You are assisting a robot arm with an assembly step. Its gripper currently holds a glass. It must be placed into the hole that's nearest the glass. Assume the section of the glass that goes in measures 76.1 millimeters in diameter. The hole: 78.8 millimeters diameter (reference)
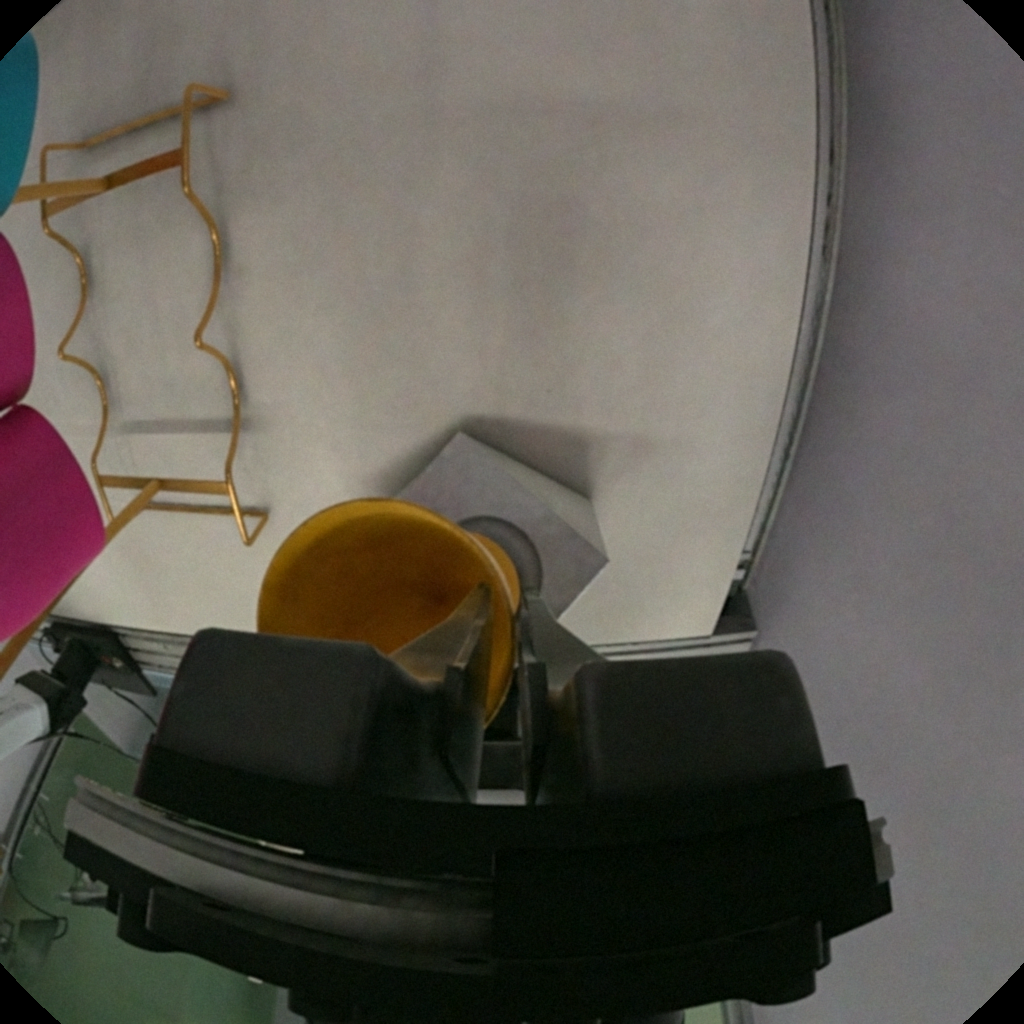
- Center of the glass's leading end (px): [459, 590]
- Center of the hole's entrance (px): [482, 574]
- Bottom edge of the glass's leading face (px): [460, 649]
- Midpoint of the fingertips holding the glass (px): [508, 584]
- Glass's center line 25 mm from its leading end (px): [452, 594]
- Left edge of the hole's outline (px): [424, 574]
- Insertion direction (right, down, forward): [0.11, 0.12, 0.99]
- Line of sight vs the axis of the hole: 10°

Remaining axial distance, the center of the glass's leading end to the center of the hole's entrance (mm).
Can't tell exactly when looking along the axis: roughly 0 to 27 mm. A side view would help.
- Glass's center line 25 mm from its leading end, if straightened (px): [450, 592]
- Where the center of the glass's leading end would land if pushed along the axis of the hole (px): [463, 590]
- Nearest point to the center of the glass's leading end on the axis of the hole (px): [479, 575]

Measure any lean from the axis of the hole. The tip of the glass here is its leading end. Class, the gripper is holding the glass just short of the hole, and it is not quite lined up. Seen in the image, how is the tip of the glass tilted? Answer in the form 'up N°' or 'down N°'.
up 2°

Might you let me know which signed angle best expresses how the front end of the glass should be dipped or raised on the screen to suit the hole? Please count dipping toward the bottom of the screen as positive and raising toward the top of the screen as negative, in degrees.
+2°

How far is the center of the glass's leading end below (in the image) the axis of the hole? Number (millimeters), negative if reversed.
10

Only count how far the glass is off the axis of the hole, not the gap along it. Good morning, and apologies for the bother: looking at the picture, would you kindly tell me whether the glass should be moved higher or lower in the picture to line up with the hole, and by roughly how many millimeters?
Higher, by 10 mm
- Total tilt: 4°
